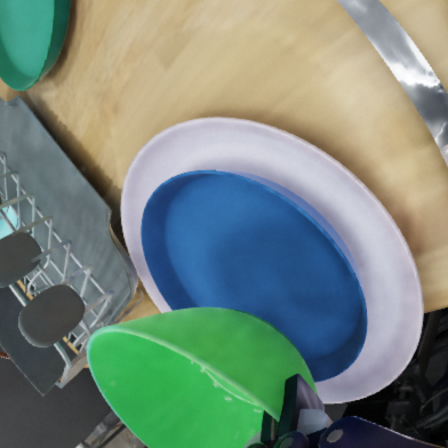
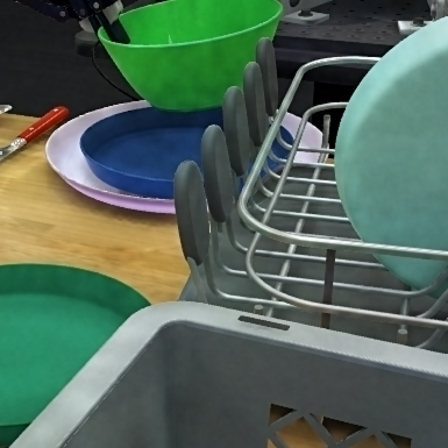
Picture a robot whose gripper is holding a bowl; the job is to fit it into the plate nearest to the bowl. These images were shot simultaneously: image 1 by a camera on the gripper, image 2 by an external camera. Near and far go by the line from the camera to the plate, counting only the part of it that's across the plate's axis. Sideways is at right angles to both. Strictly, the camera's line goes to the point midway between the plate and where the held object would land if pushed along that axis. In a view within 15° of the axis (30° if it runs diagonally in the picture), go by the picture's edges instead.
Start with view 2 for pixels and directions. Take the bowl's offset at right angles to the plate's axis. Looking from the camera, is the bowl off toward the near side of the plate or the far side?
Far side
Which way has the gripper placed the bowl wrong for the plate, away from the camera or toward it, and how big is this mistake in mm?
Away from the camera, 33.2 mm.
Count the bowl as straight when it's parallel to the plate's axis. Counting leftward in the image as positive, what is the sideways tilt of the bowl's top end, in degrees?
7°
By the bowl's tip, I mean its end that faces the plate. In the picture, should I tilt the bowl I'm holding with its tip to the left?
Yes
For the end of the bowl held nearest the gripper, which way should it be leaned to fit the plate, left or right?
right
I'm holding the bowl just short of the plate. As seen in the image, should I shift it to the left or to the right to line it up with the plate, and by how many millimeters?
To the left, 9.6 mm
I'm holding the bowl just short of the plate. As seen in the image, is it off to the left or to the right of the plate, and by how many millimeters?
To the right, 9.6 mm
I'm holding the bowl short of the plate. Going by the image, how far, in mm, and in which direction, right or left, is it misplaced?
9.6 mm, right
